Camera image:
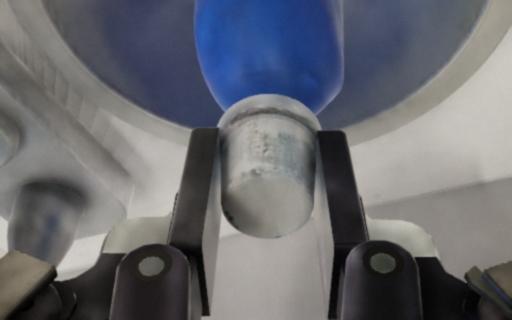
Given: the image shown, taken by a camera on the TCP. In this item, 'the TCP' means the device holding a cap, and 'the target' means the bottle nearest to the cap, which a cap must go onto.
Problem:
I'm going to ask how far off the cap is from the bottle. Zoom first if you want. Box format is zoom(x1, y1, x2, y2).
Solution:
zoom(110, 0, 410, 300)
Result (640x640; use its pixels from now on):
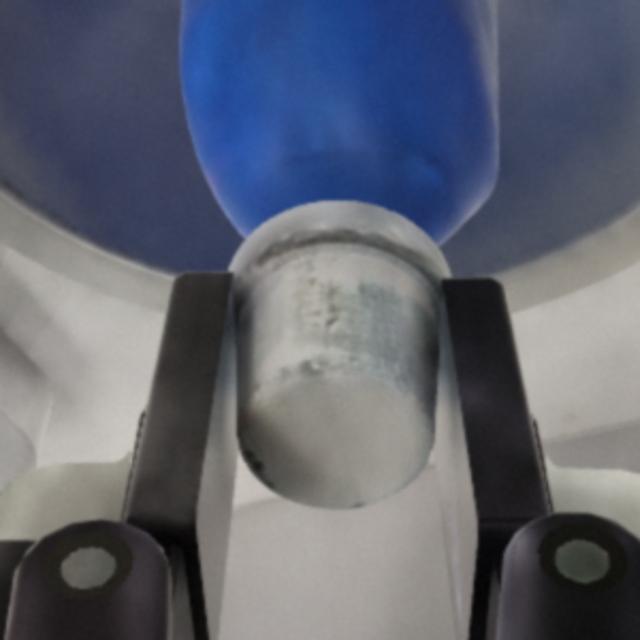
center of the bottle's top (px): (335, 206)
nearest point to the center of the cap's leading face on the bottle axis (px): (331, 313)

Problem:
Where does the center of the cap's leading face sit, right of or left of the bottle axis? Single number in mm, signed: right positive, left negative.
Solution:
0.8

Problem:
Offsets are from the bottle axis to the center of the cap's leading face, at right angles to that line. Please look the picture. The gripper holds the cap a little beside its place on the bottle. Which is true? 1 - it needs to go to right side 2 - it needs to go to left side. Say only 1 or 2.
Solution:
2
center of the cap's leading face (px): (338, 297)

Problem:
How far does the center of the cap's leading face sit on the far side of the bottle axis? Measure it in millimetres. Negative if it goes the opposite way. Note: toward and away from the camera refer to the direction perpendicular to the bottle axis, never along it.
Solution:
-2.8

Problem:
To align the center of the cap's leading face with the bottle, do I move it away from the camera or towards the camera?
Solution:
away
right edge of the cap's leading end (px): (453, 300)
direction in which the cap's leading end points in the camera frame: [0.03, -0.60, 0.80]
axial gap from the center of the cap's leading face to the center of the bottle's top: 17.3 mm

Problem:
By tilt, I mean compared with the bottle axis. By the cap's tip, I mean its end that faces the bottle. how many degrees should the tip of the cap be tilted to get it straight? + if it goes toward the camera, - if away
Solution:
+13°

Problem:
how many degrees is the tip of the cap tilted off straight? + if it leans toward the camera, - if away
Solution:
-13°
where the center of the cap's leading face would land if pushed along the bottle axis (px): (342, 189)
